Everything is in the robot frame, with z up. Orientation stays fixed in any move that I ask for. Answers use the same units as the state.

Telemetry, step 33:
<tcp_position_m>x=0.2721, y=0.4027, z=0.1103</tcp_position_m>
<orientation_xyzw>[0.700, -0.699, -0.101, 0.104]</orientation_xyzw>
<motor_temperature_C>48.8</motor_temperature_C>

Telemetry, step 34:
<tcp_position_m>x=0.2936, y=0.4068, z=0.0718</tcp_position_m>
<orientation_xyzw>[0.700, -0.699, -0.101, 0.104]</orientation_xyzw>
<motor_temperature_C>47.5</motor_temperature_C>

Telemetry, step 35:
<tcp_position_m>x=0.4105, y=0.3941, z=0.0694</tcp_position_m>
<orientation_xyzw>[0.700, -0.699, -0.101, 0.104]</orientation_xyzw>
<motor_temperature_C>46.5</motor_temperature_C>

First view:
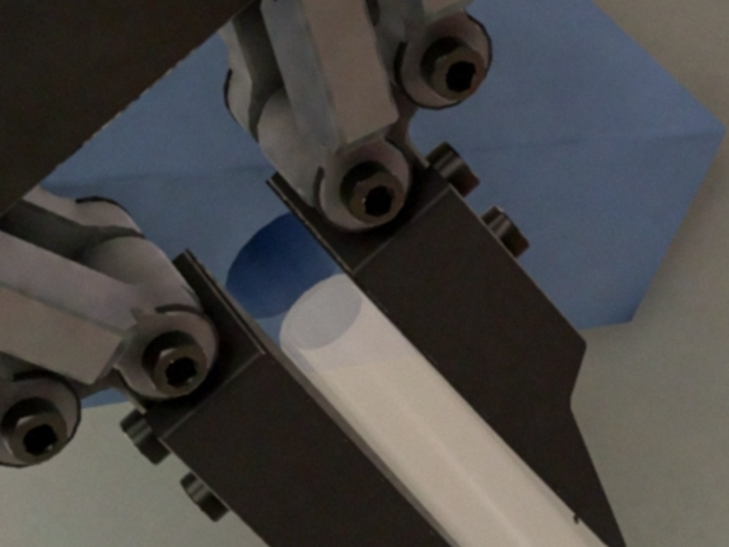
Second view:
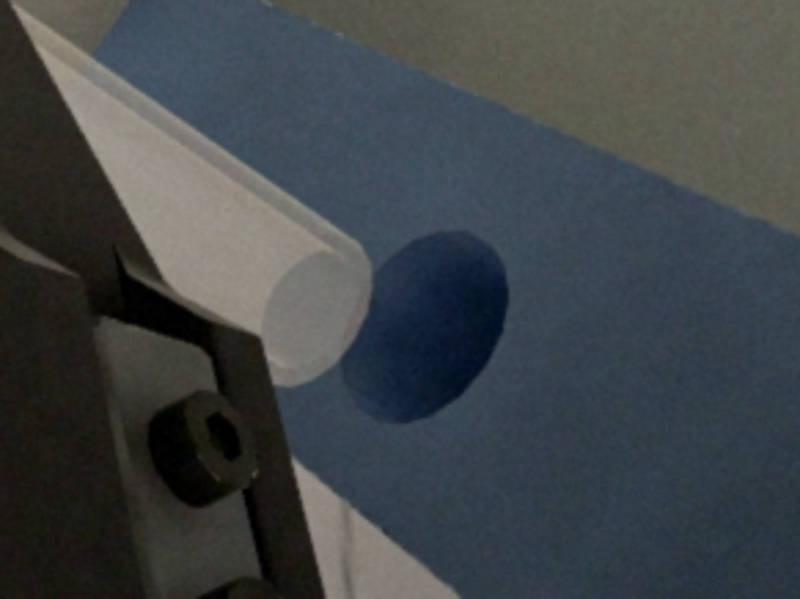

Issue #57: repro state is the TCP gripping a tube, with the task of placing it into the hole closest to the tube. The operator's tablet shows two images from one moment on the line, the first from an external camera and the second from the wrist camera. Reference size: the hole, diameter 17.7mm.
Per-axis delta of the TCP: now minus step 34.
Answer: x=0.1169, y=-0.0127, z=-0.0024
